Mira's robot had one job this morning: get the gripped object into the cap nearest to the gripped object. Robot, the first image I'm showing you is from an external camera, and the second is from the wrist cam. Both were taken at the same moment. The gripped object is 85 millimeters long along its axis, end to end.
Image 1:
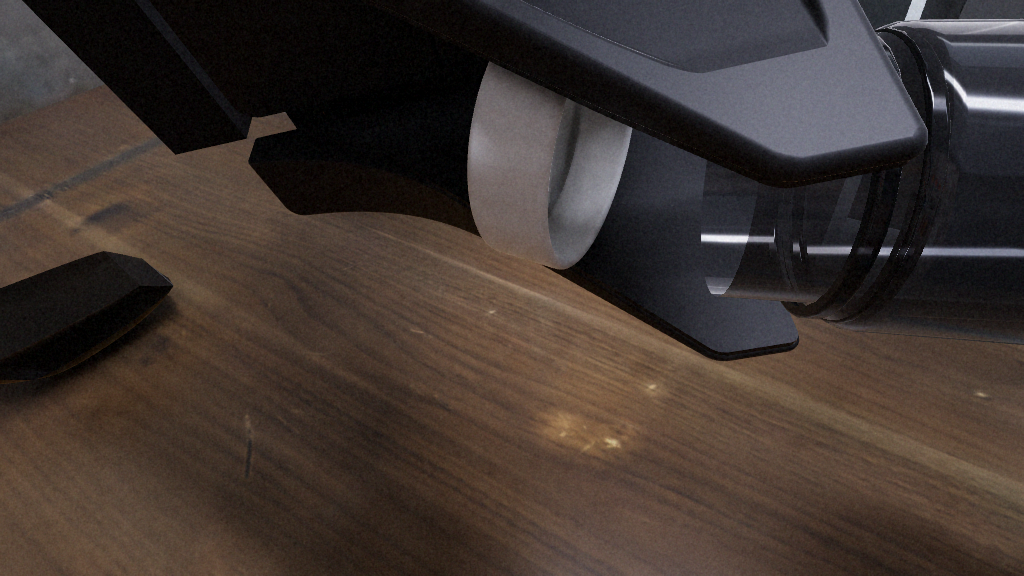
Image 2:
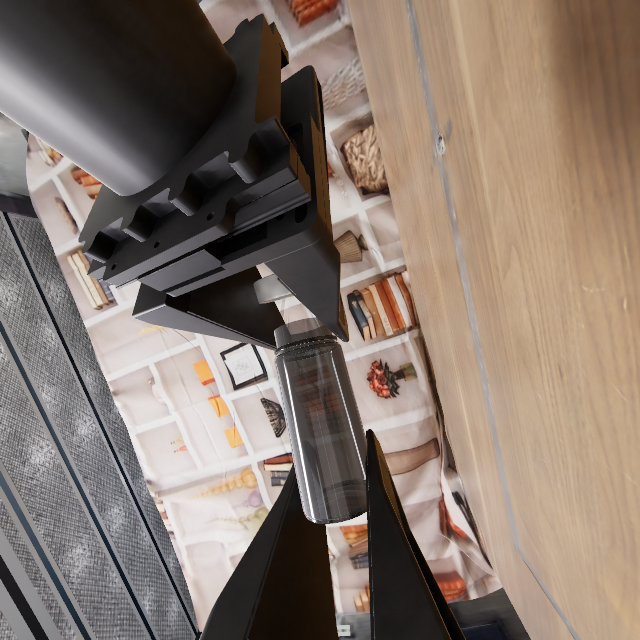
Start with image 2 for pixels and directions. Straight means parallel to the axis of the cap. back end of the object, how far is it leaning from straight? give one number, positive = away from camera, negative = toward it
-18.1°

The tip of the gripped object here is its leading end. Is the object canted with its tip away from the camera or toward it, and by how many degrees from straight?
Tip away from the camera, 18.1°

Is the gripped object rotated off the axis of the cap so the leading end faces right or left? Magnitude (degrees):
3.4 degrees right

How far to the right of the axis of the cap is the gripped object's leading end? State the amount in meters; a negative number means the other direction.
0.0001
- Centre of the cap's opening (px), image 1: (597, 150)
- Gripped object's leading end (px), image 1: (725, 179)
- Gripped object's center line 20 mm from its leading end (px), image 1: (897, 186)
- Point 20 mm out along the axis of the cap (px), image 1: (744, 180)
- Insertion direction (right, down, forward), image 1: [-0.88, -0.29, 0.37]
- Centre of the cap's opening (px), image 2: (292, 294)
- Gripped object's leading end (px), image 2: (301, 326)
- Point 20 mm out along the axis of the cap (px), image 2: (302, 330)
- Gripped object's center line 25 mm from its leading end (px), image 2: (312, 372)
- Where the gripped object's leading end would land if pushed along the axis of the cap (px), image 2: (292, 294)
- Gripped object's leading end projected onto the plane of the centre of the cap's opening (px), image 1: (595, 152)
